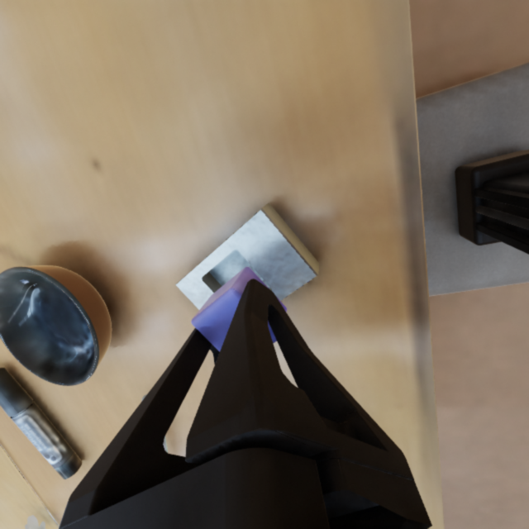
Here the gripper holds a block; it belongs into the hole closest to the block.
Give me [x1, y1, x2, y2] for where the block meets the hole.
[160, 190, 360, 390]
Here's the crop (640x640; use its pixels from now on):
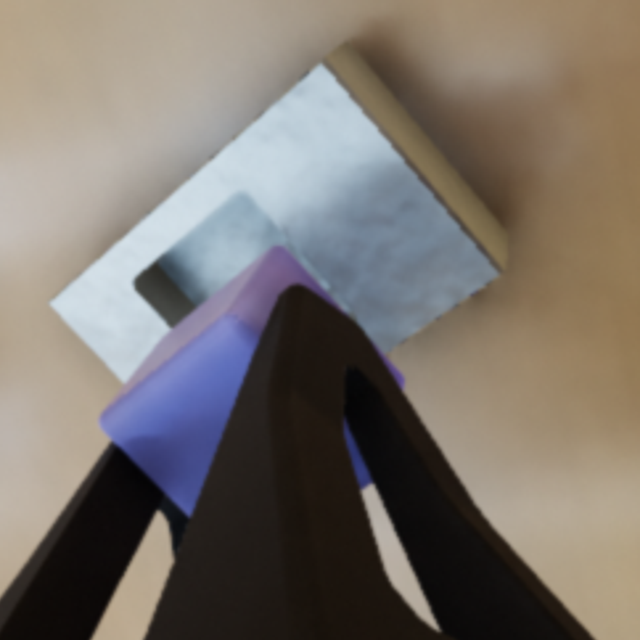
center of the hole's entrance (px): [242, 302]
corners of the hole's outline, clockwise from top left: [128, 282], [242, 186], [362, 323], [243, 407]
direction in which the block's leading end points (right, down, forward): [0.19, -0.35, 0.92]
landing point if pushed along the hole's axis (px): [305, 315]
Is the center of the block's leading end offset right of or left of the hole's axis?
right
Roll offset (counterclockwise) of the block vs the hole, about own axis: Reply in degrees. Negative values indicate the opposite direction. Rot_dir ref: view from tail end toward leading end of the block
+1
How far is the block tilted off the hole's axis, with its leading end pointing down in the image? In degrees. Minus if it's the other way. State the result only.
0
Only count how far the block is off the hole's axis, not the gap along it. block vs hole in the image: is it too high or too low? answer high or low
low
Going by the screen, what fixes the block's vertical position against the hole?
Bring it higher
